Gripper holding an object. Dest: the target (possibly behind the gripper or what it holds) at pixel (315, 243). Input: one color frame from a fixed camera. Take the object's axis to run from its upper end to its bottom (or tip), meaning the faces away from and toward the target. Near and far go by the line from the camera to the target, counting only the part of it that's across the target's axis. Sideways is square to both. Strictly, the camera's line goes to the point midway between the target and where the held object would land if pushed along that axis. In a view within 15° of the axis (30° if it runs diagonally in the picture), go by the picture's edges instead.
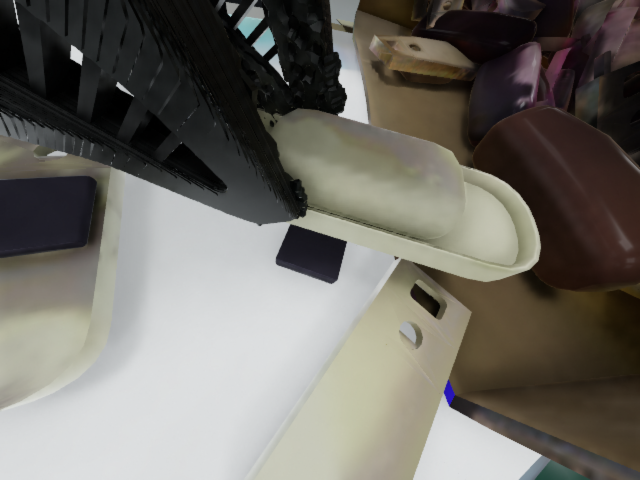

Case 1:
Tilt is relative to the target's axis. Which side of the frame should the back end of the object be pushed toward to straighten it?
Right
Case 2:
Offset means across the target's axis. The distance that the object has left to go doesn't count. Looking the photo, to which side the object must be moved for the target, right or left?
Right
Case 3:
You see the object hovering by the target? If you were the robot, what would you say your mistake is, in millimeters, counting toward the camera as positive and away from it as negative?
-4.3 mm
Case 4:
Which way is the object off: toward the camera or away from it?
Away from the camera, 4.3 mm.
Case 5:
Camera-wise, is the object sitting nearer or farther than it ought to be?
farther
